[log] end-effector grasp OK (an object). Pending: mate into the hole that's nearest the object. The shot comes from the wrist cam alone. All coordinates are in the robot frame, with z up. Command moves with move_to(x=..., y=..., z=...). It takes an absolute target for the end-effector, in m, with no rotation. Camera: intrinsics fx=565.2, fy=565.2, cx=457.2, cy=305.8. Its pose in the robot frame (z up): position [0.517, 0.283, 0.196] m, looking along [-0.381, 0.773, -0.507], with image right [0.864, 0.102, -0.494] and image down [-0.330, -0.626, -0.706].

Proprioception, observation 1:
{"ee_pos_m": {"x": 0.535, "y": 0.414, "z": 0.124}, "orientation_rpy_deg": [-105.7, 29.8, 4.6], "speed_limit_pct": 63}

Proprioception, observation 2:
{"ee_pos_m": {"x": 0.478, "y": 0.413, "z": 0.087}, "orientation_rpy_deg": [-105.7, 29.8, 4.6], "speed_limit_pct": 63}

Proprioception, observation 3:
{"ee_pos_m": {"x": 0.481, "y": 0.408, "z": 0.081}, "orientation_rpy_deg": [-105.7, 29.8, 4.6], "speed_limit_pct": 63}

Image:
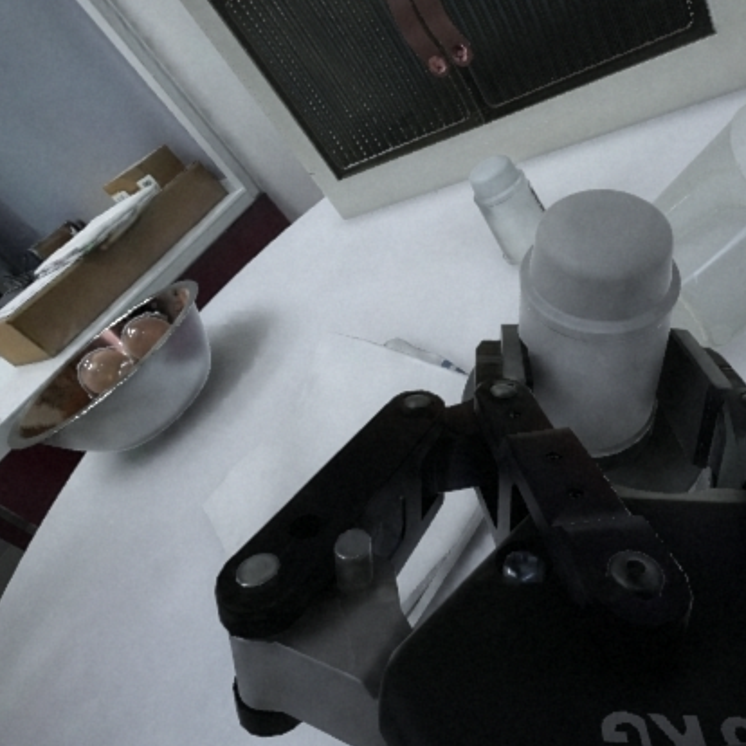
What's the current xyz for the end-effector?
{"x": 0.481, "y": 0.408, "z": 0.081}

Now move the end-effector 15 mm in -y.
move_to(x=0.481, y=0.393, z=0.081)

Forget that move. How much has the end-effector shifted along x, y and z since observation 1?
{"x": -0.054, "y": -0.006, "z": -0.043}
